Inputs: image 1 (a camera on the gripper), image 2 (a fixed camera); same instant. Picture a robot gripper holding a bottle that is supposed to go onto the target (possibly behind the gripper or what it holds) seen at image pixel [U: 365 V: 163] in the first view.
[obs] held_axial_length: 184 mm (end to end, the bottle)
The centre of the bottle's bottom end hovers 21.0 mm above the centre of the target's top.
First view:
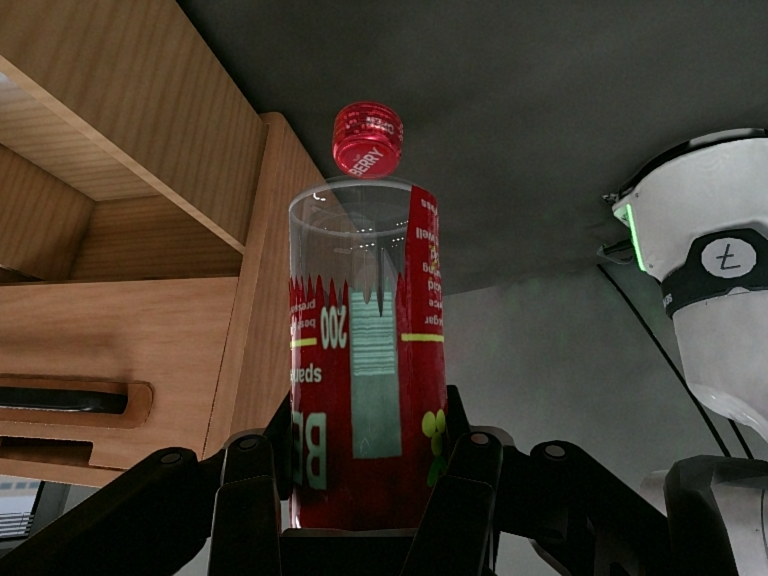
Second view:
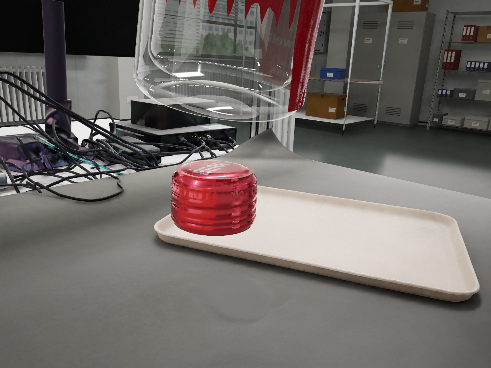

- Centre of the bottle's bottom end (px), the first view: (363, 201)
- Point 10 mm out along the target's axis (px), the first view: (364, 184)
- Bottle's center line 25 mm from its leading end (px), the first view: (365, 267)
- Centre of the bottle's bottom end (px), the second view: (217, 99)
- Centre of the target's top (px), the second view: (215, 166)
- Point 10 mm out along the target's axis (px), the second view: (216, 135)
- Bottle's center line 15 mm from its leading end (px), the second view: (224, 51)
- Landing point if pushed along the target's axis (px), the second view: (216, 162)
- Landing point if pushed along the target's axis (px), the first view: (367, 155)
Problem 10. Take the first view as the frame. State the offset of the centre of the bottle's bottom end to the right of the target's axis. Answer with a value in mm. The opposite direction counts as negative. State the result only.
+0.2
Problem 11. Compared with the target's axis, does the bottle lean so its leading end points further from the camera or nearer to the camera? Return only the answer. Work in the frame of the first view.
Nearer
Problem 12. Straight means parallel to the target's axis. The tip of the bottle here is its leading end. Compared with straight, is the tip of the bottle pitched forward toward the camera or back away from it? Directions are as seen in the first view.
The tip is pitched forward toward the camera.
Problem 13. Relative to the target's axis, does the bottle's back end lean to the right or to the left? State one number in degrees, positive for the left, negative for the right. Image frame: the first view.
-6.4
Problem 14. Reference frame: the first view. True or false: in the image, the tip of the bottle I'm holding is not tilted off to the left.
False
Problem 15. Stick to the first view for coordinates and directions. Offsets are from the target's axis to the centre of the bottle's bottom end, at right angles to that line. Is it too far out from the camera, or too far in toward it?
Too far in toward the camera, 5.0 mm.
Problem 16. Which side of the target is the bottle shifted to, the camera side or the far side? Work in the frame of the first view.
The camera side, 5.0 mm.
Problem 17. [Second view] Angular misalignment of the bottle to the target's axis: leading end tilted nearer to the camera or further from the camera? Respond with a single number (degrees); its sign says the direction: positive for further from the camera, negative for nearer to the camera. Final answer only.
+8.8
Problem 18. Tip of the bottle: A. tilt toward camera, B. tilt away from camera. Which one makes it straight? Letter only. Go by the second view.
A
